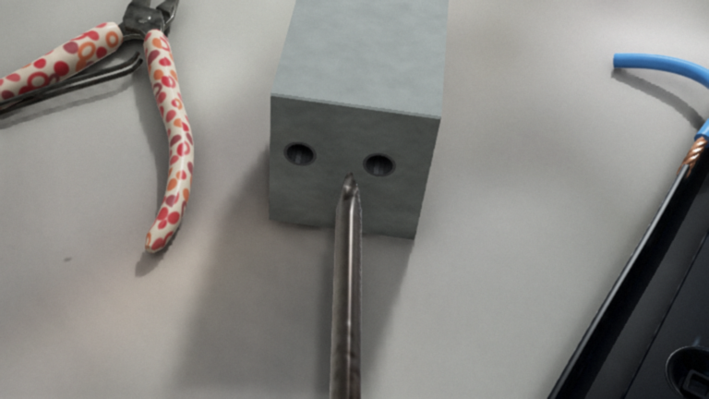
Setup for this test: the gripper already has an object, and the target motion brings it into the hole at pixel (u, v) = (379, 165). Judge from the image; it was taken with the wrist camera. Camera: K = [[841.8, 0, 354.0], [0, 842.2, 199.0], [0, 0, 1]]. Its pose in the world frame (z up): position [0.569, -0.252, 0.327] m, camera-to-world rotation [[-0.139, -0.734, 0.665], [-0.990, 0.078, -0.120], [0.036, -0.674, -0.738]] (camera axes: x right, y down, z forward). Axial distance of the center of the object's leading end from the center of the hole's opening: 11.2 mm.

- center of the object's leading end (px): (349, 174)
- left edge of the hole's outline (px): (365, 163)
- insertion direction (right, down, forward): [0.11, -0.73, 0.67]
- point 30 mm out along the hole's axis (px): (365, 269)
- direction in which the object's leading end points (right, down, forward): [0.01, -0.69, 0.73]
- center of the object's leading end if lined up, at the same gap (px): (374, 201)
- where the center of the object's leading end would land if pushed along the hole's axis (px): (355, 137)
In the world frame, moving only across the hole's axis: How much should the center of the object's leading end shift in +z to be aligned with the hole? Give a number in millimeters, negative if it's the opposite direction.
-8
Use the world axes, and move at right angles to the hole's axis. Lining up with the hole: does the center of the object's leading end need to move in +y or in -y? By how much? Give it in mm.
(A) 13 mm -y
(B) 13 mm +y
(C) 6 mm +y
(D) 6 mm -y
D
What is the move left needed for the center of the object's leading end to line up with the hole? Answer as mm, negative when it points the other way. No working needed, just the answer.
-6
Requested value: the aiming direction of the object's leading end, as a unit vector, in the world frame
[0.99, -0.15, -0.07]
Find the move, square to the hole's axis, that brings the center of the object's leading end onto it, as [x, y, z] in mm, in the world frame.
[-1.4, -5.5, -7.7]
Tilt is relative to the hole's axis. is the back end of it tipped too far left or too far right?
right
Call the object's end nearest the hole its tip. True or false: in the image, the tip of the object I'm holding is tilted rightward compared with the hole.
False
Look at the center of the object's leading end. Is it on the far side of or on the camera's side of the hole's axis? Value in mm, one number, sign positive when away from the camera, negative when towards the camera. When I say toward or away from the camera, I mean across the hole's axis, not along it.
-7
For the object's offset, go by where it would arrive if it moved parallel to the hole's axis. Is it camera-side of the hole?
Yes.
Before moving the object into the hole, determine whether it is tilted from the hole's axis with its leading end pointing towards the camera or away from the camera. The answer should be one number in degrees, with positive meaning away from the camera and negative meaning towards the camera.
4
